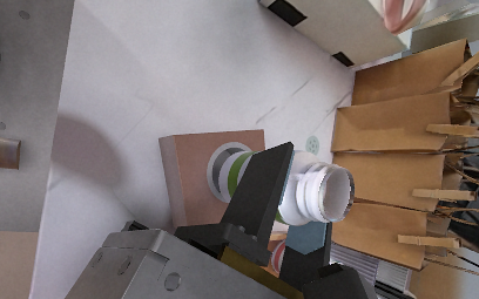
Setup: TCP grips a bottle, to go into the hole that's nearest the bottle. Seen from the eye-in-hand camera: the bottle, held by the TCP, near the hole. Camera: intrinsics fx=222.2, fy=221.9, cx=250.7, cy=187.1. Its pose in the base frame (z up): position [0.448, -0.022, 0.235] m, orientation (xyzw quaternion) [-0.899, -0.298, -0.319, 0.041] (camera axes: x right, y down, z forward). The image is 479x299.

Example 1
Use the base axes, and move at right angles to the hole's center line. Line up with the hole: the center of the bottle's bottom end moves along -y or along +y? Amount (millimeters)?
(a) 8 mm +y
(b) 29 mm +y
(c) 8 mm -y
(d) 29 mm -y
a

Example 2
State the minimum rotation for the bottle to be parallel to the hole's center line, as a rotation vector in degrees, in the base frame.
[0, 0, 0]

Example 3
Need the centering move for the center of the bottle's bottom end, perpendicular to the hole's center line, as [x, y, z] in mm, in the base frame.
[5.1, 8.4, 0.0]

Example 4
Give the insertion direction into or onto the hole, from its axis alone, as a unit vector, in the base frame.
[0.00, 0.00, -1.00]

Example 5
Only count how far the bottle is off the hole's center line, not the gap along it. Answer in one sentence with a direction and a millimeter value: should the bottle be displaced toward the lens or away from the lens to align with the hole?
It should be displaced 9 mm away from the lens.

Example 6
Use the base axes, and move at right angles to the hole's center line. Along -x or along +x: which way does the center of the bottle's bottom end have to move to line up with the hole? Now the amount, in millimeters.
+x, 5 mm

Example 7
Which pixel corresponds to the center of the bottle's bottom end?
(241,179)

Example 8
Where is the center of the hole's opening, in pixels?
(235,173)

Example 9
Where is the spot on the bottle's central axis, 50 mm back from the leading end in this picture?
(280,185)

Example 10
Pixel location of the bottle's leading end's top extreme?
(245,152)

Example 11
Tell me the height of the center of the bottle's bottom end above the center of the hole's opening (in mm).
25 mm

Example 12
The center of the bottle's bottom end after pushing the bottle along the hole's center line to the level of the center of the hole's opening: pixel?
(227,177)

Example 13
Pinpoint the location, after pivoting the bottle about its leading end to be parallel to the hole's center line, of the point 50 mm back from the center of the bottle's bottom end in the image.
(281,185)
